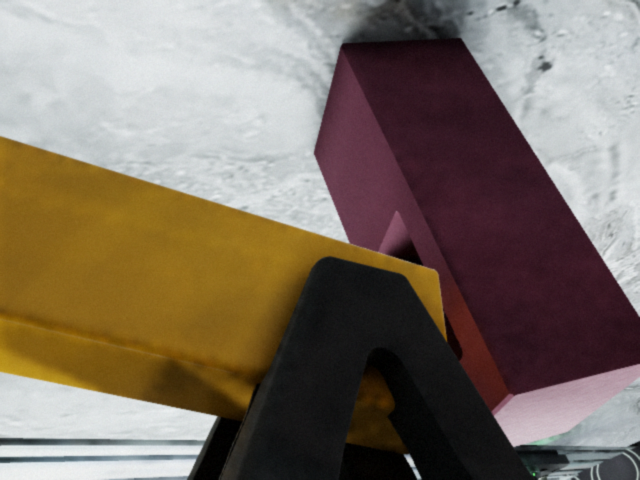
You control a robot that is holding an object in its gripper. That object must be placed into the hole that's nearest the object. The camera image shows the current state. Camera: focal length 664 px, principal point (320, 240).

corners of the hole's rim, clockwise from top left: (396, 208), (464, 354), (429, 399), (372, 263)
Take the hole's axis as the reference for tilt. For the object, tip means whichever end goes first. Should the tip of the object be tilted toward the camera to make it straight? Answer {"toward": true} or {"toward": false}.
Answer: {"toward": true}
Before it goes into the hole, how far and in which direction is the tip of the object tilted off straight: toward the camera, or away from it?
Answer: 6° away from the camera
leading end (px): (425, 359)
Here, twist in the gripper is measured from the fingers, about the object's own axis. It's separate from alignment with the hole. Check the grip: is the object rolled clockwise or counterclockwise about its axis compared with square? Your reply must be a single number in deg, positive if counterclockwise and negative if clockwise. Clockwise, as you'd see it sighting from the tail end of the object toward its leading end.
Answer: 2
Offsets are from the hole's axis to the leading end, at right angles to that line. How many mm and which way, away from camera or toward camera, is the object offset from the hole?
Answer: 17.7 mm toward the camera.
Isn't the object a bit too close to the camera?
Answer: Yes
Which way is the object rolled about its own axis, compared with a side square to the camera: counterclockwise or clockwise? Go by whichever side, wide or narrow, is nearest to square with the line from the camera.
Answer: counterclockwise
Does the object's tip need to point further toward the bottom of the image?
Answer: No
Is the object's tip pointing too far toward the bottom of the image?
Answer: Yes
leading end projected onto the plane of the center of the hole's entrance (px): (470, 350)
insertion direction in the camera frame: [0.94, -0.14, 0.32]
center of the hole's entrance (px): (413, 303)
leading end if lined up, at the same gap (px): (373, 310)
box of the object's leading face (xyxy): [397, 268, 461, 457]
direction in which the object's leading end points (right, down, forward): [0.91, 0.28, 0.31]
